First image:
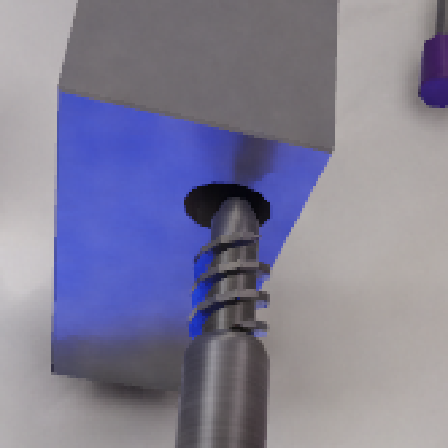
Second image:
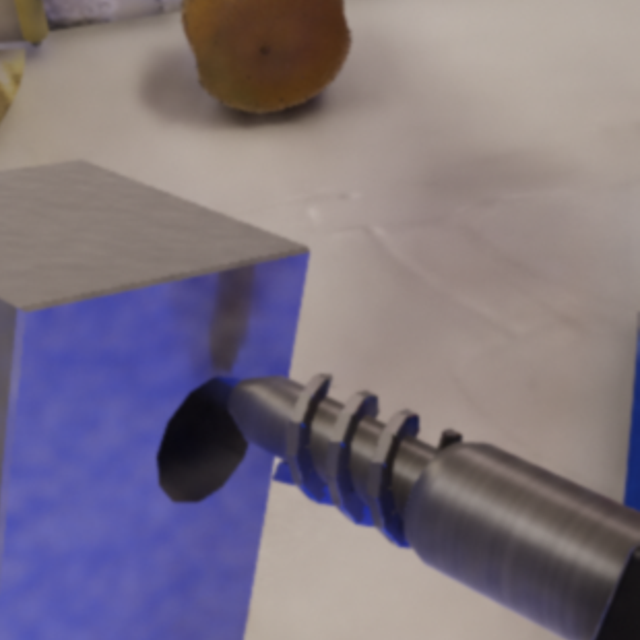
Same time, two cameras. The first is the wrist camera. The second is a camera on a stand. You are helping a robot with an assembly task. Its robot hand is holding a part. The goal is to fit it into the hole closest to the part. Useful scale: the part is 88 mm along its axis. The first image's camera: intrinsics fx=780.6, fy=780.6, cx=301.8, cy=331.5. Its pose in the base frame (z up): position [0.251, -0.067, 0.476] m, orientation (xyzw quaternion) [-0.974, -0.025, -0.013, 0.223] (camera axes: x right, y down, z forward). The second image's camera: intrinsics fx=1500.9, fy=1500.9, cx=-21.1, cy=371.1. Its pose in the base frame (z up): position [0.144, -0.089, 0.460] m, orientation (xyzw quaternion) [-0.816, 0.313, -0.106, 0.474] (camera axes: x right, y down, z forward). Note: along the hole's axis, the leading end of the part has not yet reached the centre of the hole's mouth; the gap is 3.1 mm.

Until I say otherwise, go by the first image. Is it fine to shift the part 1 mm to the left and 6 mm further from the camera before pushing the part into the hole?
Yes. It's already straight, so go ahead.
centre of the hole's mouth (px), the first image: (227, 208)
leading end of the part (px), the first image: (236, 203)
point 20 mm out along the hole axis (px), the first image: (217, 310)
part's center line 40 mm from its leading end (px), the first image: (221, 437)
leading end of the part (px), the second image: (239, 396)
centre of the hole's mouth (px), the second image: (207, 440)
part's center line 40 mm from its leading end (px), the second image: (575, 562)
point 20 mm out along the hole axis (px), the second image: (349, 517)
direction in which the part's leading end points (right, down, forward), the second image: [-0.63, -0.36, 0.69]
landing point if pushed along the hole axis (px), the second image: (218, 385)
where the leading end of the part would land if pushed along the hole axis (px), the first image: (238, 188)
